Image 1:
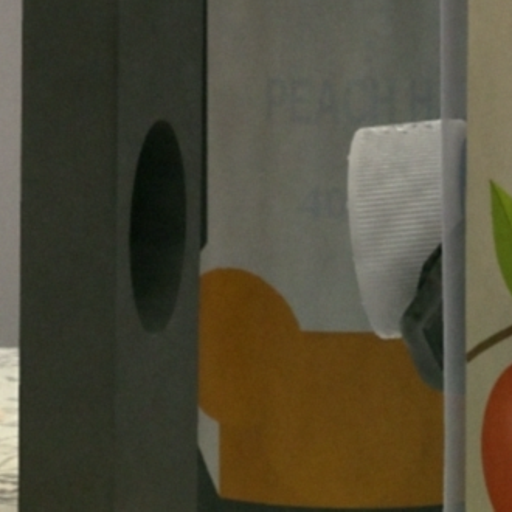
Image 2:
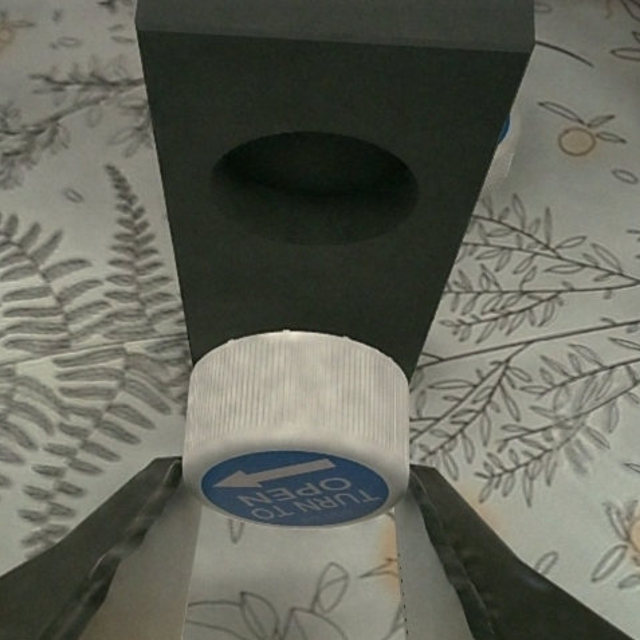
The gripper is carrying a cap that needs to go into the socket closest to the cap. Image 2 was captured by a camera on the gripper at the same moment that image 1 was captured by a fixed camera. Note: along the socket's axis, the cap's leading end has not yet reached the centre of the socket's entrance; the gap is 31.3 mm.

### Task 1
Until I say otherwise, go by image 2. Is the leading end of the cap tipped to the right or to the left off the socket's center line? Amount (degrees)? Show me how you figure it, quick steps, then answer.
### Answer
Leading end at (298, 388)
10 mm back along its center line: (296, 453)
If it were straight, that would be at (294, 457)
The difference has a component of 1.4 px to the right
At about 7.46 px/mm, that's 1.4 / 7.46 = 0.2 mm
Its tail end leans asin(0.2 / 10) = 1° that way, so its leading end points to the left
Answer: left, 1 deg
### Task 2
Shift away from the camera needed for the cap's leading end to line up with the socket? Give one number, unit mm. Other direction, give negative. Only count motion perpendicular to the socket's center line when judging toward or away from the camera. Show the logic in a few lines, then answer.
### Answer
Image 2: leading end at (298, 388), socket at (312, 194)
Image 1: leading end at (370, 233), socket at (158, 227)
Let g be the gap along the axis, d the offset away from image 2's camera, and s the offset to the right in image 2
s ≈ -0.3 mm
In image 2 it looks 26.4 mm out along the axis: 0.85 g + 0.53 d = 26.4
In image 1 it looks -0.3 mm across the axis (down is positive): 0.99 d - 0.11 s = -0.3
Solving: g = 31.3 mm, d = -0.3 mm
Answer: +0.3
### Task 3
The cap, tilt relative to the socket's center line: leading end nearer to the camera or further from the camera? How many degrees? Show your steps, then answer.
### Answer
If it were straight, the cap would be seen about 69° from end-on
It's seen about 61° from end-on
Its tail end leans 69 - 61 = 8° nearer to the camera, so its leading end points further from the camera
Answer: further, 8 deg
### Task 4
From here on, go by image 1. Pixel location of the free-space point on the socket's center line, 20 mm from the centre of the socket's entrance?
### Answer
(293, 233)
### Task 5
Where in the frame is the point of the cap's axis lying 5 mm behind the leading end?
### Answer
(405, 230)
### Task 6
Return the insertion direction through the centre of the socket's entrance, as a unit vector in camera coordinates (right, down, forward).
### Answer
[-0.96, -0.03, 0.29]
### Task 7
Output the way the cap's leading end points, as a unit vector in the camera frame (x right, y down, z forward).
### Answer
[-0.95, 0.11, 0.28]
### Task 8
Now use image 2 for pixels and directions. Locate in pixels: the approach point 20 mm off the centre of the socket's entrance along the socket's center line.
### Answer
(305, 315)
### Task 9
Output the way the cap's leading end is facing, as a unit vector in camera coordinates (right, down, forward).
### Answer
[0.05, -0.87, 0.49]
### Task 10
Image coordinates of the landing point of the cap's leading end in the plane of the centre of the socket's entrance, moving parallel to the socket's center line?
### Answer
(311, 192)
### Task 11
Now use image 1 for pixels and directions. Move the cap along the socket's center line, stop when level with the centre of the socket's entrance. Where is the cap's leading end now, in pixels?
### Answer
(158, 225)
